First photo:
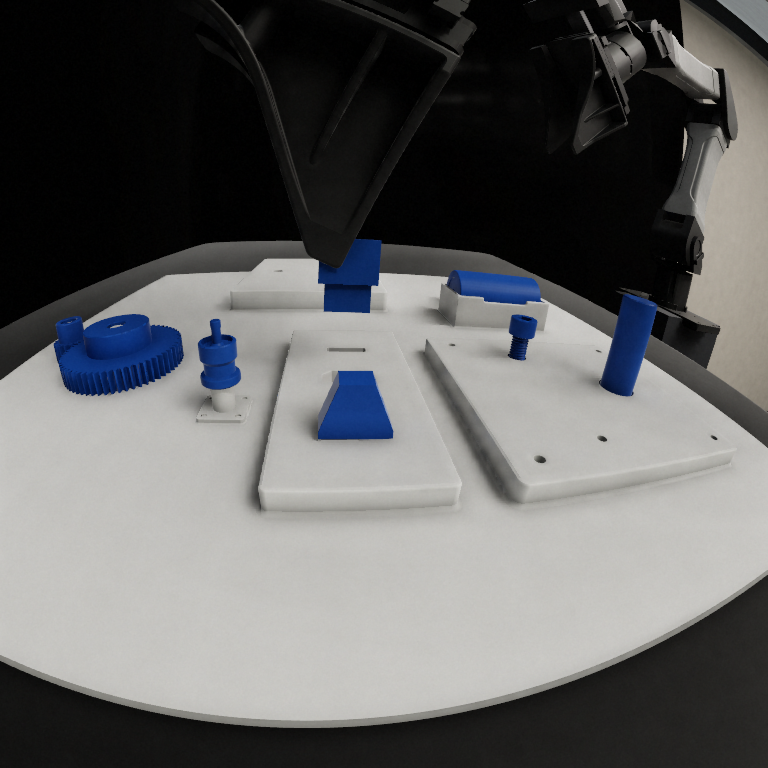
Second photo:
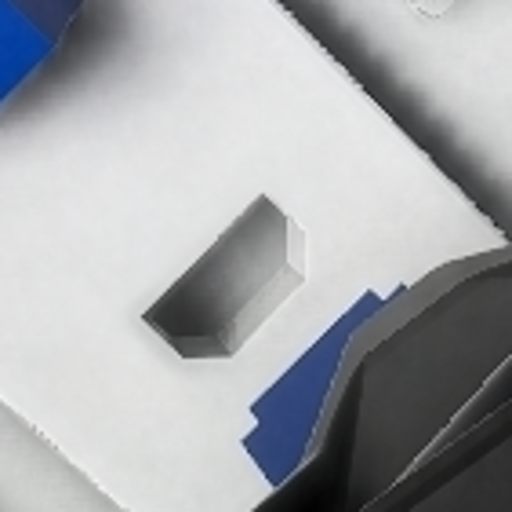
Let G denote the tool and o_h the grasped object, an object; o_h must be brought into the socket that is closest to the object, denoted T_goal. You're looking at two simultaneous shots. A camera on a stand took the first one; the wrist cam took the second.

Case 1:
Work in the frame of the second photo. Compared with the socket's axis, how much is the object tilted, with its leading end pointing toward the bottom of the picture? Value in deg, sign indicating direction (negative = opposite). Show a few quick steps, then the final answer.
Leading end at (335,375)
10 mm back along its center line: (362,403)
If it were straight, that would be at (357,397)
The difference has a component of 6.4 px toward the bottom of the picture
At about 10.47 px/mm, that's 6.4 / 10.47 = 0.6 mm
Its back end leans asin(0.6 / 10) = 3° that way, so its leading end points toward the top of the picture
Answer: -3
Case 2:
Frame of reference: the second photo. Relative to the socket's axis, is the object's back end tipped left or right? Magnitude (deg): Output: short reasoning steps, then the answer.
Leading end at (335,375)
10 mm back along its center line: (362,403)
If it were straight, that would be at (357,397)
The difference has a component of 4.7 px right
At about 10.45 px/mm, that's 4.7 / 10.45 = 0.4 mm
Its back end leans asin(0.4 / 10) = 2° that way, so its leading end points left
Answer: 2° right
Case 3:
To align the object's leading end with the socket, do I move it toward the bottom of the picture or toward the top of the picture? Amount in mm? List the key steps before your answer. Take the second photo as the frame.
Leading end at (335,375), socket at (236,286)
Gap along the axis ≈ 23.1 mm
Pushed straight in, it lands at (290,329)
Its miss has a component of 46.5 px toward the bottom of the picture
Scale that way ≈ 9.24 px/mm
Offset = 46.5 / 9.24 = 5.0 mm
Answer: 5.0 mm up
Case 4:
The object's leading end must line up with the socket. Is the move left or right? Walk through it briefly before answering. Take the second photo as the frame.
Leading end at (335,375), socket at (236,286)
Gap along the axis ≈ 23.1 mm
Pushed straight in, it lands at (290,329)
Its miss has a component of 53.5 px right
Scale that way ≈ 9.25 px/mm
Offset = 53.5 / 9.25 = 5.8 mm
Answer: left
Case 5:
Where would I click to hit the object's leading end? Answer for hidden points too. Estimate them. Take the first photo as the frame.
(346,310)
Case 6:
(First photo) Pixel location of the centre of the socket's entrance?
(347,376)
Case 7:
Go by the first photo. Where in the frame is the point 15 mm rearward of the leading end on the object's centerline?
(348,269)
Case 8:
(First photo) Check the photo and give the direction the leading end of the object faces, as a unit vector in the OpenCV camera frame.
[-0.07, 0.93, 0.37]
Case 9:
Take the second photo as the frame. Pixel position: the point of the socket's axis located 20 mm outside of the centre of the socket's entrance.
(270,321)
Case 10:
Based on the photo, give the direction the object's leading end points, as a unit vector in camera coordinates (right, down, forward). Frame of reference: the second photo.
[-0.32, -0.23, 0.92]
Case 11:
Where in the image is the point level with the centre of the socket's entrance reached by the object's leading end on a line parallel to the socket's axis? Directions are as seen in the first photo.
(344,367)
